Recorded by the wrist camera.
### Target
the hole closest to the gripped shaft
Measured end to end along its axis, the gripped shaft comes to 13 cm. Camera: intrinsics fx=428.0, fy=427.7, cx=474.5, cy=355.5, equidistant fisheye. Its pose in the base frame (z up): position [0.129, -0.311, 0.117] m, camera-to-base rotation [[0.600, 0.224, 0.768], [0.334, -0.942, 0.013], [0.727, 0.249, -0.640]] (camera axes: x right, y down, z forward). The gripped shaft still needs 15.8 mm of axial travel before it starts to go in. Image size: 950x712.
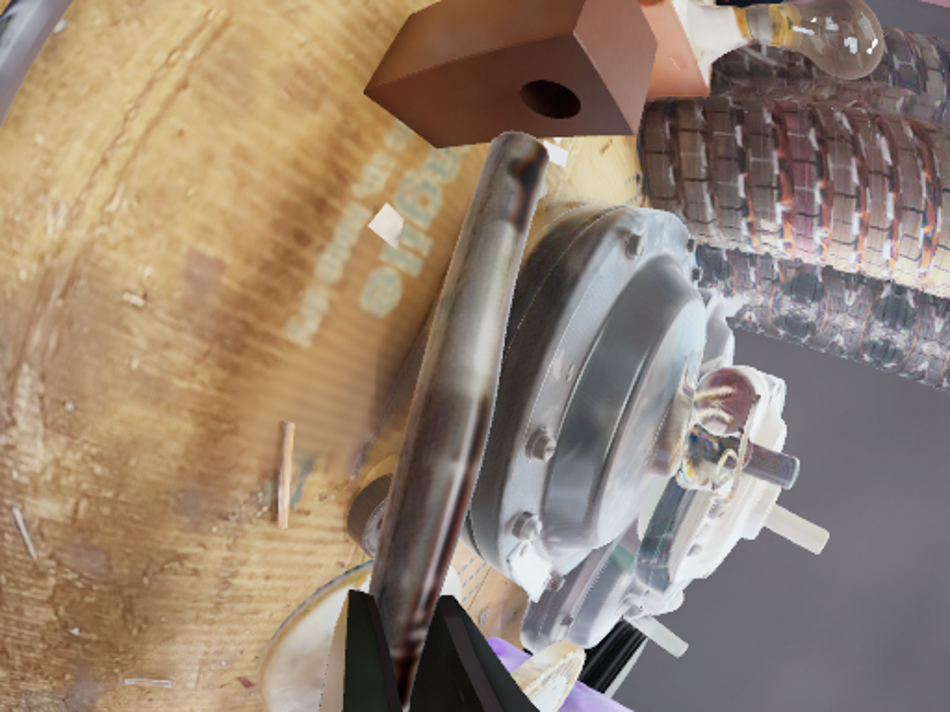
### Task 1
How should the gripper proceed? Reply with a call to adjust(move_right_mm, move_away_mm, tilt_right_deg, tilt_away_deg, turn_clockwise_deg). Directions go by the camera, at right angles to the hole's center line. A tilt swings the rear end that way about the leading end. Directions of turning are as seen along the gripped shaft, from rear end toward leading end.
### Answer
adjust(2.6, 0.5, -5, 10, 0)

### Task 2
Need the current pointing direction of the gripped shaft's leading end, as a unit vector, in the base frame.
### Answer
[0.06, 0.98, -0.18]

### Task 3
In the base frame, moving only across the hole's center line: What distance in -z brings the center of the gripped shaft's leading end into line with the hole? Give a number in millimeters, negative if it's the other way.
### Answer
-1.6

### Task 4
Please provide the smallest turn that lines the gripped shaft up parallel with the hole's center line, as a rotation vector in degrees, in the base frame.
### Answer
[10, 0, 4]
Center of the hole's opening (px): (550, 100)
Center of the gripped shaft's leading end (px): (521, 145)
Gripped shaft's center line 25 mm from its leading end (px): (497, 237)
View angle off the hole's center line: 54 degrees
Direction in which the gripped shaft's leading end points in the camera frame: [0.24, -0.96, 0.18]
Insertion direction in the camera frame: [0.33, -0.94, 0.01]
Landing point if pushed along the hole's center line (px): (540, 95)
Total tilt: 11 degrees
